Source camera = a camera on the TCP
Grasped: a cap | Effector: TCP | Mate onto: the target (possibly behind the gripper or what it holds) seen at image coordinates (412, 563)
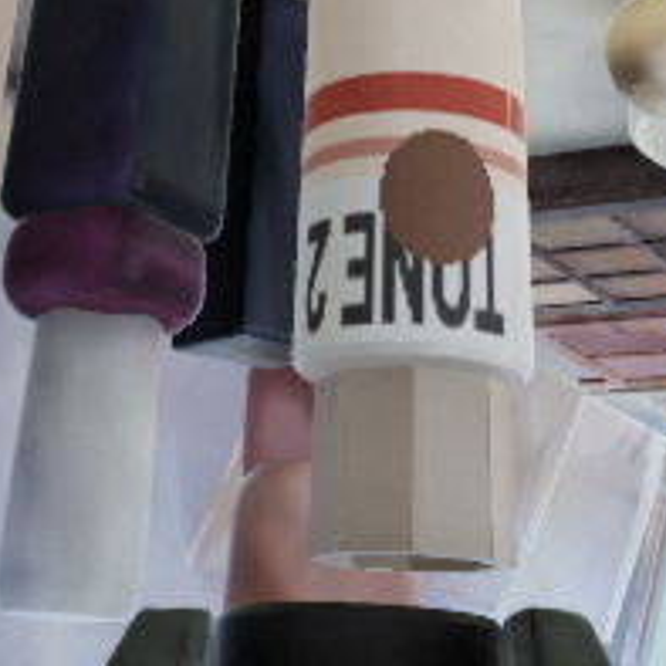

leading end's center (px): (361, 617)
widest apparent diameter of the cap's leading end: 291 px
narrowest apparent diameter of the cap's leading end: 30 px
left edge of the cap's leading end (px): (216, 611)
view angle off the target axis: 85.0°
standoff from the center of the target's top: 4.0 mm
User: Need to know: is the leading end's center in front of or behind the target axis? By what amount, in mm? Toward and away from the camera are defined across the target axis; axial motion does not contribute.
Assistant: Can't tell exactly from this view: somewhere between 16.0 mm in front and 5.0 mm in front. A closer look or another angle would help.
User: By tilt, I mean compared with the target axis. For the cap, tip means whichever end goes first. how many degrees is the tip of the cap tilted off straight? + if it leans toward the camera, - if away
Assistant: -1.8°
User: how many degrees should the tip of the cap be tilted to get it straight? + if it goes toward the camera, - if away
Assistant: +1.8°
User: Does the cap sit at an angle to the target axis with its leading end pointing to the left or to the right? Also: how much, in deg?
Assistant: 0.8° left
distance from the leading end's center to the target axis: 8.2 mm
